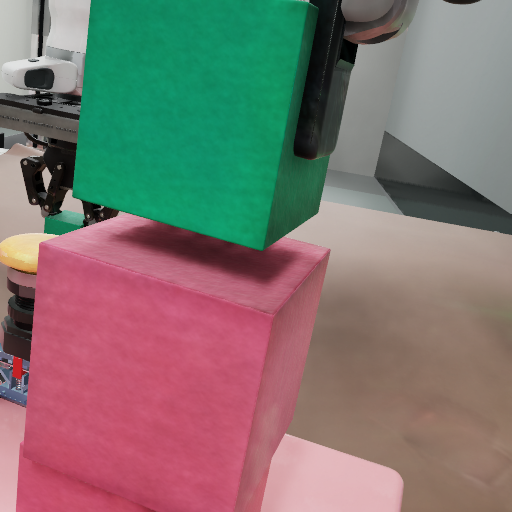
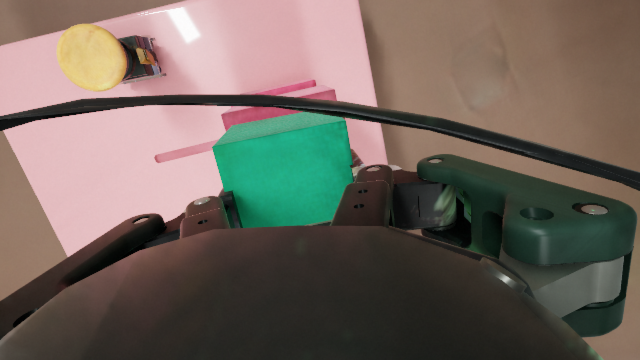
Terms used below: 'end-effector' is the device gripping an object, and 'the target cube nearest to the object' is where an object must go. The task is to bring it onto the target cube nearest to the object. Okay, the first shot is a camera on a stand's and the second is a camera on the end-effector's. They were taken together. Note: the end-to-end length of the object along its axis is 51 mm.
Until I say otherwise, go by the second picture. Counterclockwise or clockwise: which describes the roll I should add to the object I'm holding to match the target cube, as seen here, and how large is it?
Counterclockwise, 2°.
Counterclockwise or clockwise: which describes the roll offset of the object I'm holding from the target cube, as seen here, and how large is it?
Clockwise, 2°.
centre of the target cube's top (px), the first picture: (201, 244)
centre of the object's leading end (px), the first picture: (206, 206)
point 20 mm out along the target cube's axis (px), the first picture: (212, 171)
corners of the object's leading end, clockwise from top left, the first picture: (71, 197), (168, 174), (319, 213), (262, 252)
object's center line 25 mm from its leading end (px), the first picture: (221, 110)
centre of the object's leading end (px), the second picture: (291, 162)
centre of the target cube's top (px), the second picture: (291, 157)
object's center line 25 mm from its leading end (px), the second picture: (292, 177)
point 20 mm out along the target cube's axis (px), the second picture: (291, 167)
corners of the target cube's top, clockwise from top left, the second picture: (219, 114), (335, 88), (356, 197), (251, 221)
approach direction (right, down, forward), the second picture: [-0.08, -0.29, 0.95]
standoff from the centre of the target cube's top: 11 mm
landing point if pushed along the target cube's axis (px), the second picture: (291, 158)
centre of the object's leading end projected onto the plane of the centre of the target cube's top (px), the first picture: (201, 244)
